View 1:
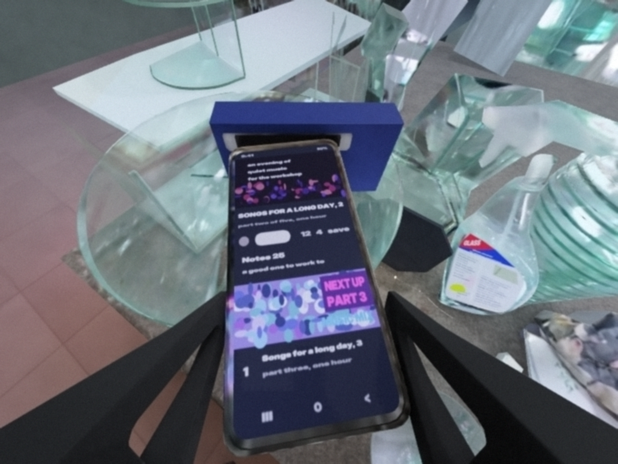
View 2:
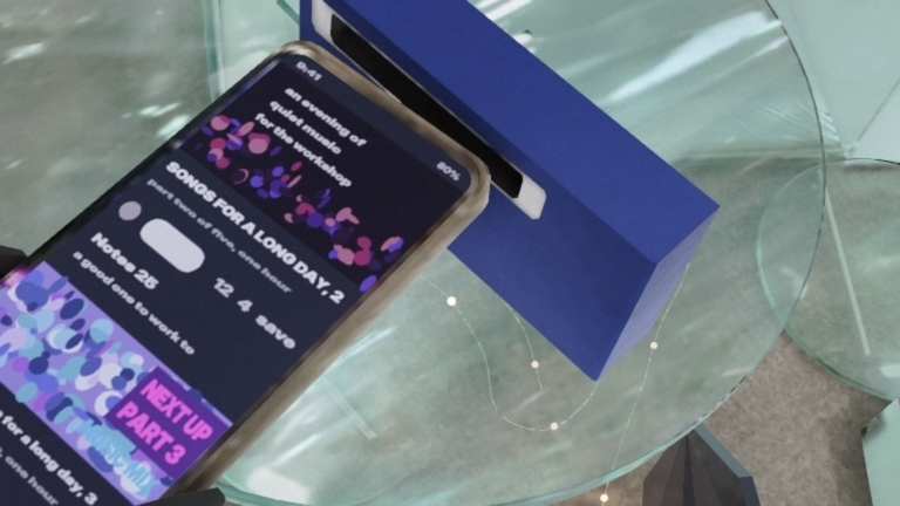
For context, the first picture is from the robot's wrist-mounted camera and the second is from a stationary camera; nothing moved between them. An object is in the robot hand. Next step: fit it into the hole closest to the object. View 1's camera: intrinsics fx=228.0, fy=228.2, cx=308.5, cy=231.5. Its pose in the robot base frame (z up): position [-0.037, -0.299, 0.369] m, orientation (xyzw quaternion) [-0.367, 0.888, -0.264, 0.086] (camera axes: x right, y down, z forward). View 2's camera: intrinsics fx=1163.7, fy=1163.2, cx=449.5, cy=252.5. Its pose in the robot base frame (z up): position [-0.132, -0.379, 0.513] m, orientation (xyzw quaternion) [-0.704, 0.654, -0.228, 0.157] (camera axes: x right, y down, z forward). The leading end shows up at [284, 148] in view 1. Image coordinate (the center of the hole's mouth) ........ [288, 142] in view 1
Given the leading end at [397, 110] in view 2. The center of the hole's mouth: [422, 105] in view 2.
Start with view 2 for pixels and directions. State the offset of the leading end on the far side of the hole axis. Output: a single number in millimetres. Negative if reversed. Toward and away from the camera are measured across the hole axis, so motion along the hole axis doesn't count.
2.0

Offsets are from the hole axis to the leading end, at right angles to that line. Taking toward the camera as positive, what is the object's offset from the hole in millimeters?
-2.0 mm

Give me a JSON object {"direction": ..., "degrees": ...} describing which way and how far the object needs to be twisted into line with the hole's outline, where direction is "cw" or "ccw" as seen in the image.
{"direction": "cw", "degrees": 2}

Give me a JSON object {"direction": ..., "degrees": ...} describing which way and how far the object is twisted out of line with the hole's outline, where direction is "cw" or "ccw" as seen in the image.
{"direction": "ccw", "degrees": 2}

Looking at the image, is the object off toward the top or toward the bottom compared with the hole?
It's off toward the top of the image.

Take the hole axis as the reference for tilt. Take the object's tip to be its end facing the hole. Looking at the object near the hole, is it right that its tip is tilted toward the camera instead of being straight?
Yes

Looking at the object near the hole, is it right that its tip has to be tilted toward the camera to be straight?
No

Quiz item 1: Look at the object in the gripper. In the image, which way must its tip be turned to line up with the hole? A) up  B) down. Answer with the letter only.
B
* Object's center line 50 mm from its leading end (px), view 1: [292, 208]
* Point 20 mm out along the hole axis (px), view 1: [289, 161]
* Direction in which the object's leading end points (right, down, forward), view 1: [-0.14, -0.88, 0.45]
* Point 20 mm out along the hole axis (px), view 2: [368, 143]
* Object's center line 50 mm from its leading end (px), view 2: [267, 230]
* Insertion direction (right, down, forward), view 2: [0.70, -0.56, 0.44]
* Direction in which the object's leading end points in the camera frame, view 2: [0.64, -0.66, 0.40]
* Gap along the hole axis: 6.0 mm
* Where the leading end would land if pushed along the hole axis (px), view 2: [413, 98]
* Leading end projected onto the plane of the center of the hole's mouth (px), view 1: [284, 143]
